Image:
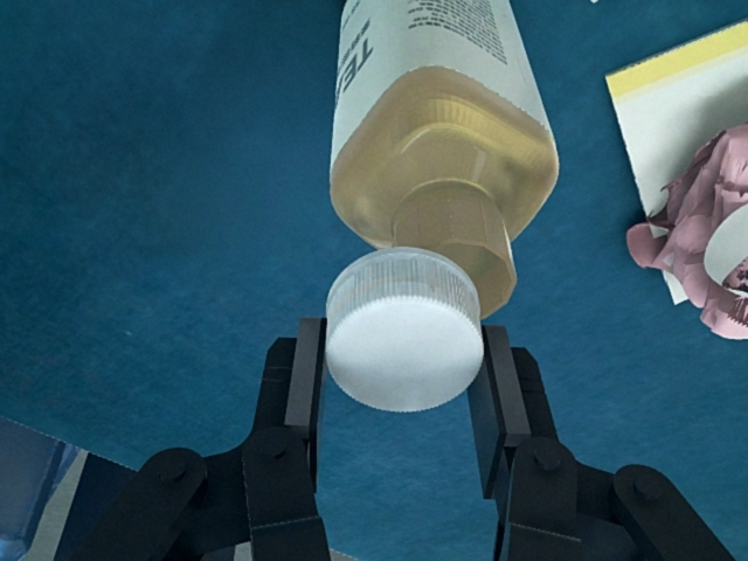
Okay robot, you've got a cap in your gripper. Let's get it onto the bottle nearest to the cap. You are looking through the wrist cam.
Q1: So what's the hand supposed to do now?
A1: Swing the cap's tail end 9 deg away from the camera, pivoting on its leading end. Shift the cap 14 mm right and 2 mm away from the camera. Then guide it straight on.
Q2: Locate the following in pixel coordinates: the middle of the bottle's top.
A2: x=454, y=284
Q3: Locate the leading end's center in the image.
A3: x=402, y=309
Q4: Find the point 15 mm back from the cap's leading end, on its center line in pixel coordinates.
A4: x=404, y=349
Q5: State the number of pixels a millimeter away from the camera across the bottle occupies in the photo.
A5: 2.7
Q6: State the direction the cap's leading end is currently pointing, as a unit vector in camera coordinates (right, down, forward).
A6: [0.01, -0.59, 0.80]
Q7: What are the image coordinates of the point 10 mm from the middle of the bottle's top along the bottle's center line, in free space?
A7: x=457, y=313
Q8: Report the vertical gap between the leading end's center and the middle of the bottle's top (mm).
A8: 10 mm
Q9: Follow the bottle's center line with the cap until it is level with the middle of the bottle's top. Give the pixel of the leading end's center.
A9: x=401, y=282
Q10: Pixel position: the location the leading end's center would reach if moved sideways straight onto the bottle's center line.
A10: x=457, y=311
